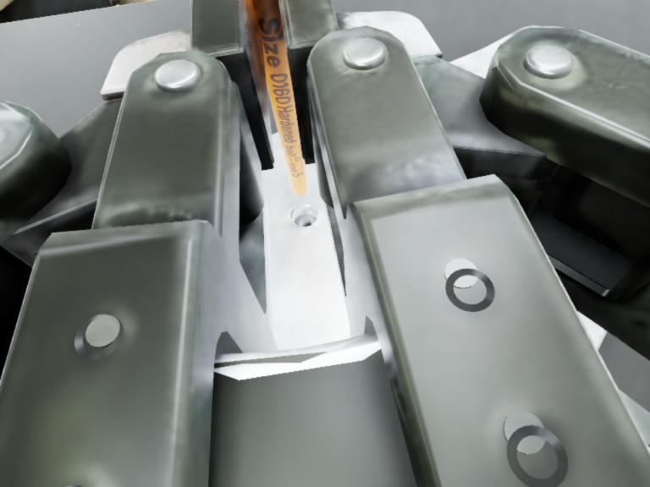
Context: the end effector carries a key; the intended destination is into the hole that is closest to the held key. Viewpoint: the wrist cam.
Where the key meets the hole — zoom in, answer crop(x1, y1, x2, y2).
crop(270, 140, 370, 240)
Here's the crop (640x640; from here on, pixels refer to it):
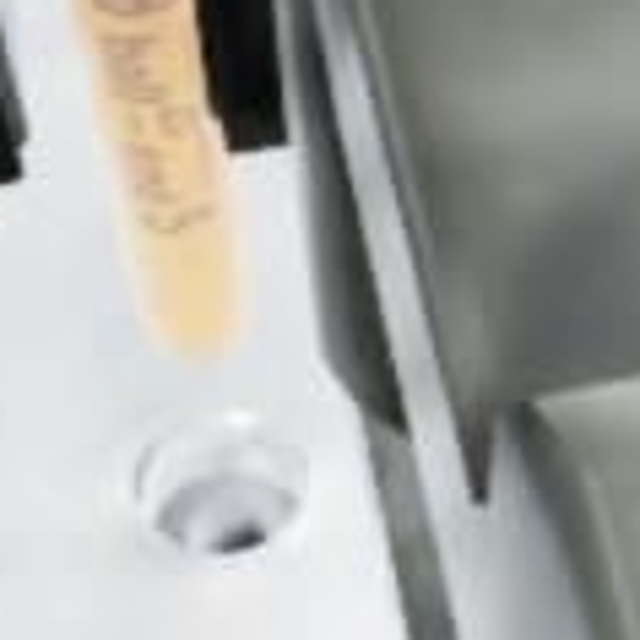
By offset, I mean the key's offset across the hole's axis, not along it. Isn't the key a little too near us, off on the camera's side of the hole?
No
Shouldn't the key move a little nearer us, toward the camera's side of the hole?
Yes
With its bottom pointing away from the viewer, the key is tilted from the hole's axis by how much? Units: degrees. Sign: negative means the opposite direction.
21
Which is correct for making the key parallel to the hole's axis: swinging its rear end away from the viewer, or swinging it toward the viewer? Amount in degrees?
21° away
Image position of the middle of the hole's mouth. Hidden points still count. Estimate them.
(221, 482)
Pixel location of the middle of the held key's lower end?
(203, 354)
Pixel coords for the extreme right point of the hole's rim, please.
(302, 470)
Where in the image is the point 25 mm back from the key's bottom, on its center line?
(180, 229)
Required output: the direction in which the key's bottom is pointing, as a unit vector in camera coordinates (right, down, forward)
[0.00, 0.21, 0.98]
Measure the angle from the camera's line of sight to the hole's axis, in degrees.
37
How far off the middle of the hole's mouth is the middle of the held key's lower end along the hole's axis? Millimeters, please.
6 mm
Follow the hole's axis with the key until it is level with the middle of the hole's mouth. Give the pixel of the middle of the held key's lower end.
(210, 403)
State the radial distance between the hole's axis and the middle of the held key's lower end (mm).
7
